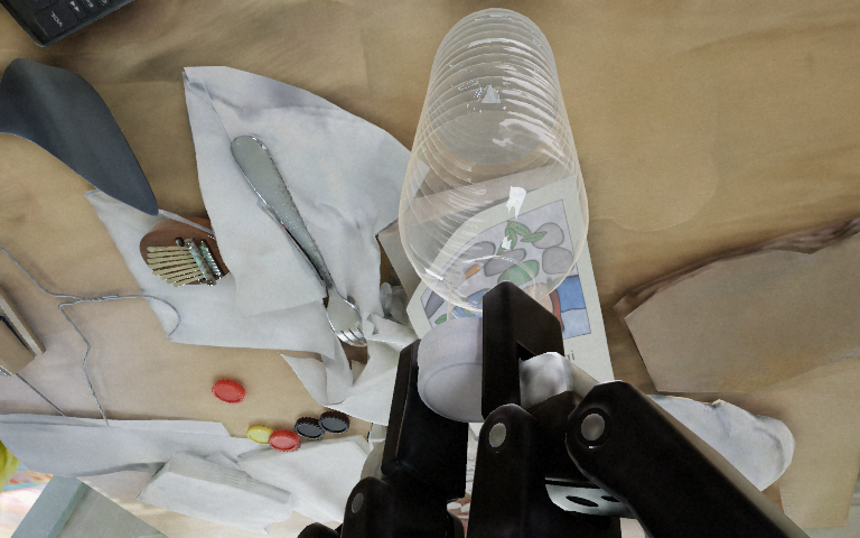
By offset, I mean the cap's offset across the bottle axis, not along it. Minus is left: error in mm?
-4.3 mm

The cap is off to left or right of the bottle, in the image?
Left

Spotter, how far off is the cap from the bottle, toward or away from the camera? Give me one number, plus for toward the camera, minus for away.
-2.7 mm

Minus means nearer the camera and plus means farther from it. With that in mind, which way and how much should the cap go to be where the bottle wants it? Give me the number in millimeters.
-2.7 mm
